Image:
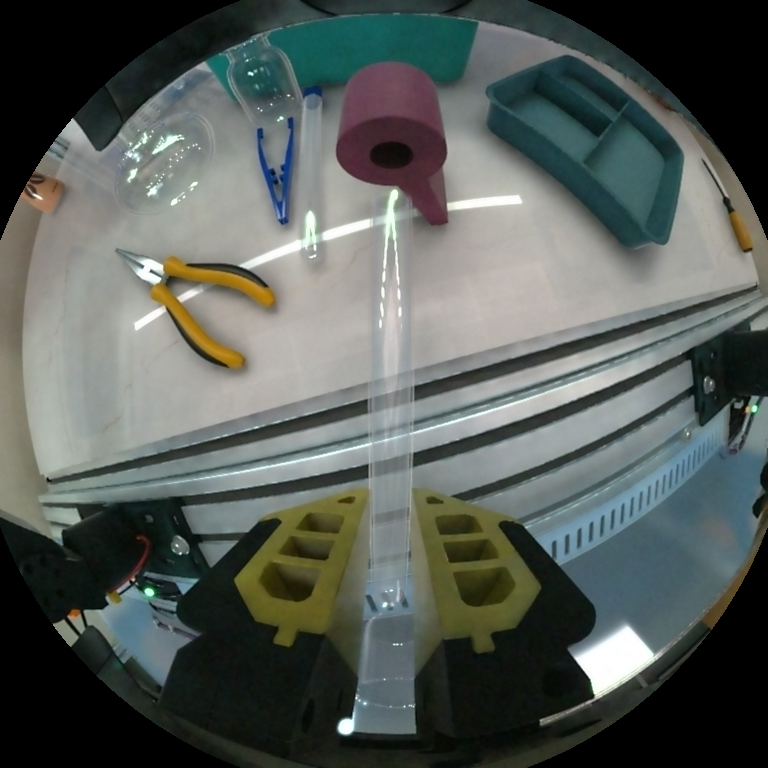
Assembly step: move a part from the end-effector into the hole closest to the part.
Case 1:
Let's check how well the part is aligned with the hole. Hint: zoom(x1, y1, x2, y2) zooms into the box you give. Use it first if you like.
zoom(250, 0, 510, 260)
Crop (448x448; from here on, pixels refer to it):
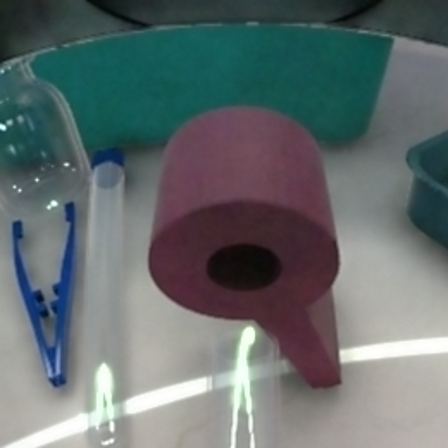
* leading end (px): (242, 344)
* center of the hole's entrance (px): (244, 268)
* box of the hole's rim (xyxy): [205, 243, 282, 291]
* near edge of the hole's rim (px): (243, 243)
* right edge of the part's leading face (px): (278, 345)
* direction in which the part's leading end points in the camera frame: [0.00, -1.00, -0.05]
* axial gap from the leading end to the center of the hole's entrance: 22.6 mm
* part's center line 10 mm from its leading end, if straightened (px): (243, 386)
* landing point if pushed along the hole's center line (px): (242, 266)
